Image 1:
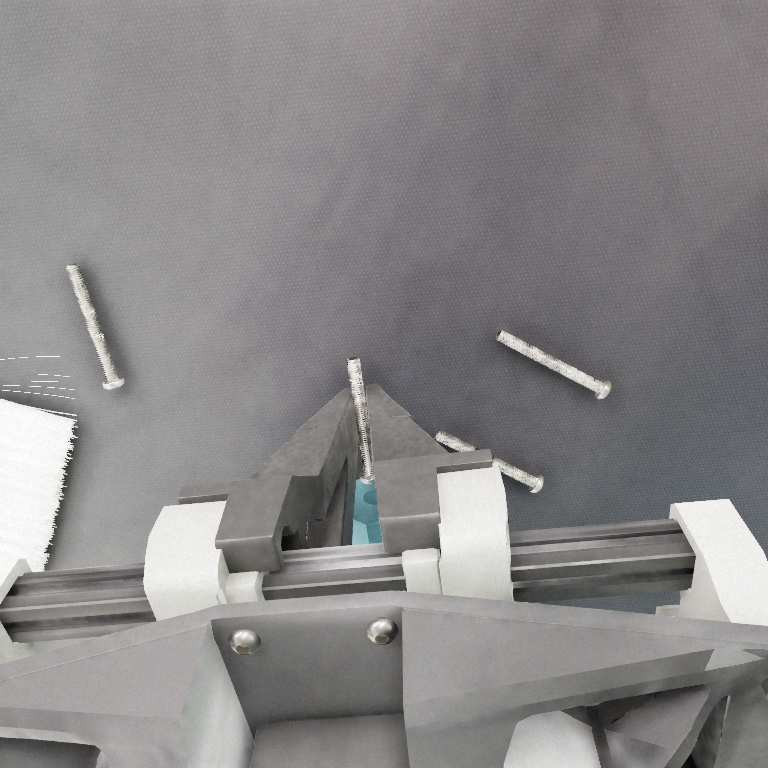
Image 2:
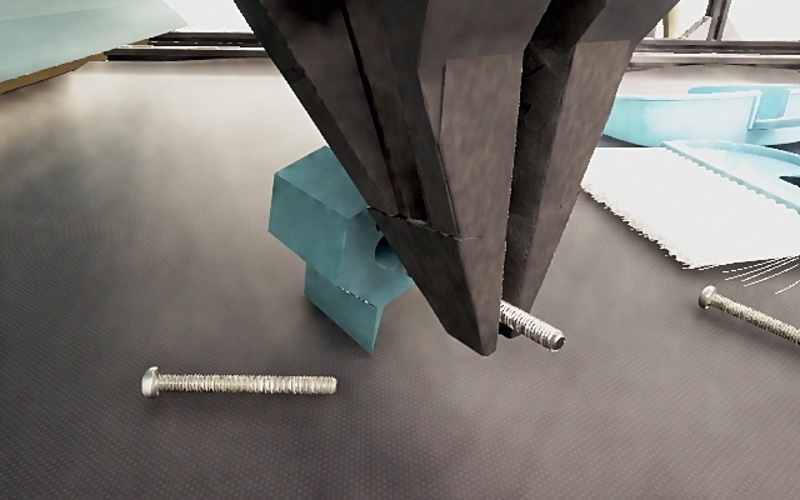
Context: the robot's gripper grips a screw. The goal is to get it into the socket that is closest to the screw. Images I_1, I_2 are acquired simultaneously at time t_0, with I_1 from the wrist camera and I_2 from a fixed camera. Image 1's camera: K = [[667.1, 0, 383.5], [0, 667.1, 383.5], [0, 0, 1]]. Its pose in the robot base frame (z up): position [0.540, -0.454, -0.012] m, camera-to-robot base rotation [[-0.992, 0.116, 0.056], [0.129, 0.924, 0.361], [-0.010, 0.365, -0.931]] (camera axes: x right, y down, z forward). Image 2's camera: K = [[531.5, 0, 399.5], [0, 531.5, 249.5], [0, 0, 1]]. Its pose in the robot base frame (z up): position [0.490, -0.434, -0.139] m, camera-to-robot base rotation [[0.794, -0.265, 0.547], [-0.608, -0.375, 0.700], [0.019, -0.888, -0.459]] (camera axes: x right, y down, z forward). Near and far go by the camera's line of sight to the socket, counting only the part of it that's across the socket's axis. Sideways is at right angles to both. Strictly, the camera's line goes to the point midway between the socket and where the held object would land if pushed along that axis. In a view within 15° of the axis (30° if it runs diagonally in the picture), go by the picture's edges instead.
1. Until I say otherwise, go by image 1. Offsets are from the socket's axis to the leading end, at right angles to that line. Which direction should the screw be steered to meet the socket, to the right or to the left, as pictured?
It should be steered to the right.
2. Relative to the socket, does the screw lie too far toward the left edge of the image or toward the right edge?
It lies too far toward the left edge.
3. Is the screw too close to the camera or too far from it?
Too far
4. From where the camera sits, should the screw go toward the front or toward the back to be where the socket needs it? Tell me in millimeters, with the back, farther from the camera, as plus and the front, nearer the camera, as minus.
-1.5 mm
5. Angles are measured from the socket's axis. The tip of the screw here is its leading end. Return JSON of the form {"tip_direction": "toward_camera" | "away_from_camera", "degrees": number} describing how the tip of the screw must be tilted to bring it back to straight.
{"tip_direction": "toward_camera", "degrees": 3}
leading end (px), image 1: (371,480)
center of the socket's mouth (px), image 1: (378,496)
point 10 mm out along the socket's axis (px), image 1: (374,468)
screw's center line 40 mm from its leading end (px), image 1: (354,366)
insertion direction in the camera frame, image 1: [0.13, 0.92, 0.36]
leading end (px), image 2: (410,260)
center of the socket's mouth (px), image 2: (392,249)
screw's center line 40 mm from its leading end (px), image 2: (548,336)
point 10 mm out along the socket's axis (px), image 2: (418,265)
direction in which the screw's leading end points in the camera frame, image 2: [-0.60, -0.33, 0.73]
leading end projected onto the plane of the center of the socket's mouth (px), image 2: (397,252)
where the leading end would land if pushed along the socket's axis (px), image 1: (373,494)
